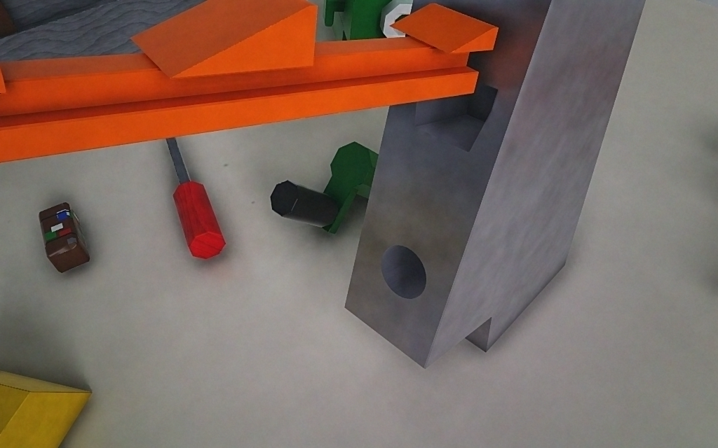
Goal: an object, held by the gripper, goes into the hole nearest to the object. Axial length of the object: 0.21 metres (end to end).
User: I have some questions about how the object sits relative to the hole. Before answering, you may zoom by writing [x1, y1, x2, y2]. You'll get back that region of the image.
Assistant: [160, 0, 600, 440]
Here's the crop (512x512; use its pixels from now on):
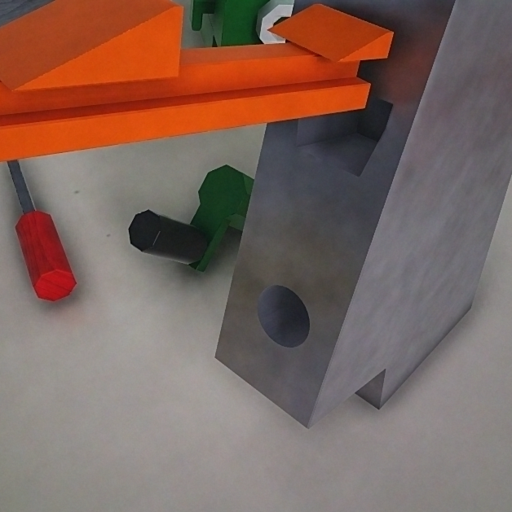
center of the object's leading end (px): (346, 57)
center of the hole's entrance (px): (336, 125)
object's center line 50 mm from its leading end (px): (109, 76)
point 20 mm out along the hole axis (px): (278, 137)
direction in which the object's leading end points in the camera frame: [0.82, -0.23, 0.53]
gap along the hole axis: 4 mm
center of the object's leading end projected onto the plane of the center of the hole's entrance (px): (357, 56)
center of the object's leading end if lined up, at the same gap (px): (325, 127)
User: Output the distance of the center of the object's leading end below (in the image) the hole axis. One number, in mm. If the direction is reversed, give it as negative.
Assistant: -13
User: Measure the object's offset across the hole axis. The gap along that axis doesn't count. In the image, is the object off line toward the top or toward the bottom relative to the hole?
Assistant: Toward the top
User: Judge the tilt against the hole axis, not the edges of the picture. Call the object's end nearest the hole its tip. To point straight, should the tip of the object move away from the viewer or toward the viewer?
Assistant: away
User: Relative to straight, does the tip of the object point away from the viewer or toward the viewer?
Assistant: toward
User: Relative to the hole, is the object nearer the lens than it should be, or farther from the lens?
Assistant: Nearer
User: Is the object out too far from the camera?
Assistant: No
